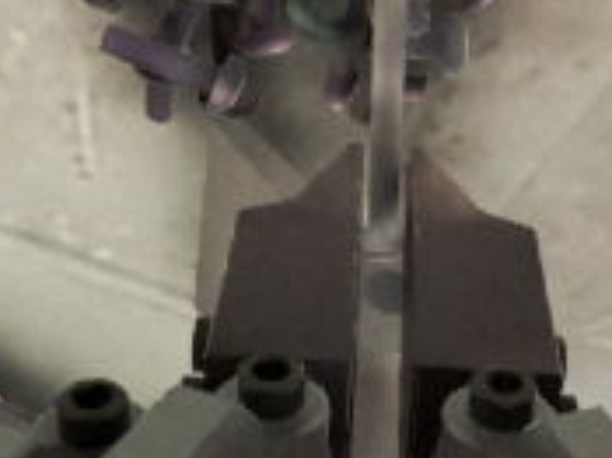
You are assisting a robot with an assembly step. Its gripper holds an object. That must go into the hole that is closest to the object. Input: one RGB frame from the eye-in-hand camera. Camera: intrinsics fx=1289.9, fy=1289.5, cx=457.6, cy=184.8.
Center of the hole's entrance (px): [392, 292]
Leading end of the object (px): [380, 252]
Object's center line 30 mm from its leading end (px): [387, 60]
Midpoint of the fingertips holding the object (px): [385, 157]
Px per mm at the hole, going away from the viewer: 5.3
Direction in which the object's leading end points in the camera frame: [-0.06, 0.78, 0.63]
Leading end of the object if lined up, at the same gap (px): [401, 254]
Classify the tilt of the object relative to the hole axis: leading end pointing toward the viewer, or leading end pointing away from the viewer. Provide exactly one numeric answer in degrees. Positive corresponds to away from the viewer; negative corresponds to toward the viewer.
-1
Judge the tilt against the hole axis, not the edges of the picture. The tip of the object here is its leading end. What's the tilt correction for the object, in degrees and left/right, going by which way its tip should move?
8° left
